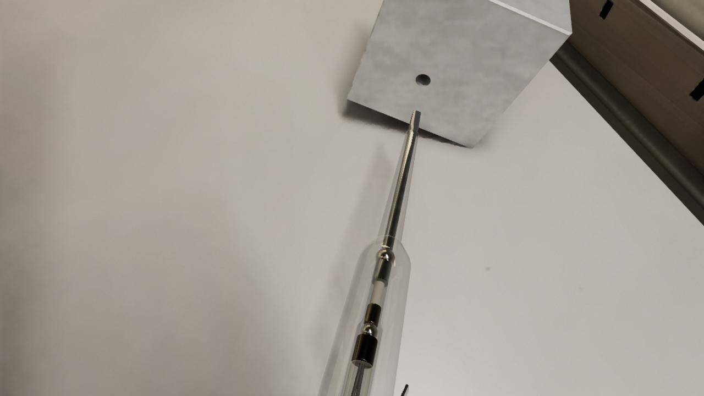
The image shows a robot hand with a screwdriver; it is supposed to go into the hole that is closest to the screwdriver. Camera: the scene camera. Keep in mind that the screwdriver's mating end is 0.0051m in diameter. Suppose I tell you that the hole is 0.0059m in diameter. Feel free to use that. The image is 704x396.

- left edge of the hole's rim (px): (415, 78)
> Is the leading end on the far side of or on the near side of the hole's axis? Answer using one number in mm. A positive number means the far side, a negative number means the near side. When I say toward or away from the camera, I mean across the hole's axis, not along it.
-1.5
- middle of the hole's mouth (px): (423, 80)
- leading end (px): (417, 111)
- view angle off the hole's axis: 39°
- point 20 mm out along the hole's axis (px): (415, 115)
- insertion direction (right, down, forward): [0.24, -0.80, 0.55]
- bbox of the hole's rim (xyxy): [415, 74, 430, 86]
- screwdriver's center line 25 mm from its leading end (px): (407, 156)
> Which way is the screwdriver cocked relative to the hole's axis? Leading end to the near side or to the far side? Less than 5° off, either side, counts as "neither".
far side
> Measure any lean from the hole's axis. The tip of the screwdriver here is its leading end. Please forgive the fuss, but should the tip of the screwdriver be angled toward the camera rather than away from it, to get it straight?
Yes
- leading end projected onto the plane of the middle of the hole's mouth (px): (424, 77)
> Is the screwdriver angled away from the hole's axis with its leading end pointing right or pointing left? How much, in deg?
0°
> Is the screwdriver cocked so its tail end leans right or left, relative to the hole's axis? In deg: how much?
0°
